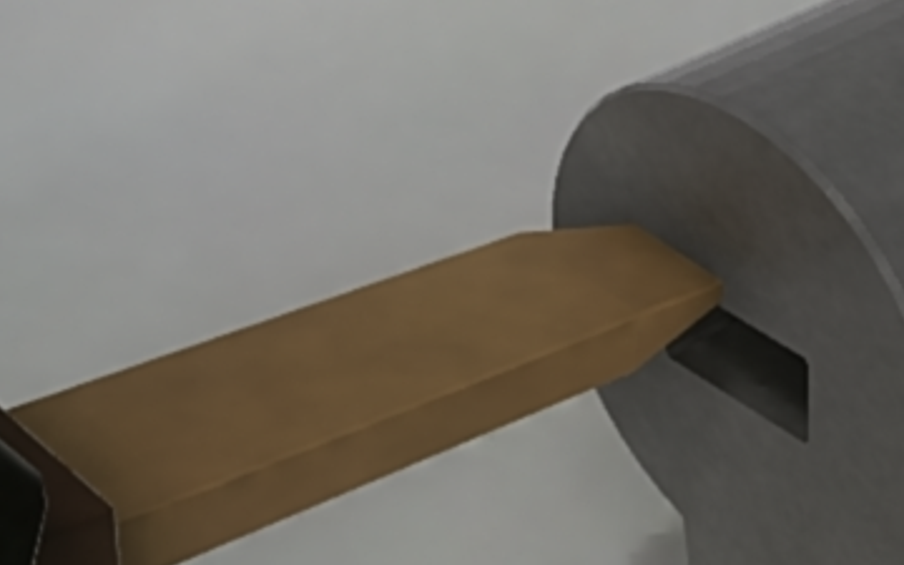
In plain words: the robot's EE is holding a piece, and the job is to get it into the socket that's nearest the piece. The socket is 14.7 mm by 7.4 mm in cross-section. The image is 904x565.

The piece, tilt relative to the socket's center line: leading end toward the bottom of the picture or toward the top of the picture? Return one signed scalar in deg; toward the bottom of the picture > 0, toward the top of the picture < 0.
5
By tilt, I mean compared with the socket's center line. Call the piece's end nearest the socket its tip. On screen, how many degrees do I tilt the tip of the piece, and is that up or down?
5°, up
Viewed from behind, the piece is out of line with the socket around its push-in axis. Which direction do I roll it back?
Counterclockwise
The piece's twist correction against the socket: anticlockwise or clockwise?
The twist correction is anticlockwise.
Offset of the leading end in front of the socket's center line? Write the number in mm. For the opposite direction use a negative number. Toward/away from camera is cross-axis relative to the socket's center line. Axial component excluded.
3.2
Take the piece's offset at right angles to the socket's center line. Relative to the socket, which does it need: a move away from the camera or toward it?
away
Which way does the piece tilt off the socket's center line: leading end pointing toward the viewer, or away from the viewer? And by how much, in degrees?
5° away
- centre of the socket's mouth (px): (734, 357)
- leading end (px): (679, 261)
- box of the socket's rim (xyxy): [661, 271, 808, 446]
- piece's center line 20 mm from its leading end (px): (433, 356)
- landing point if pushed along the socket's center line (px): (703, 249)
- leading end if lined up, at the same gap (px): (711, 370)
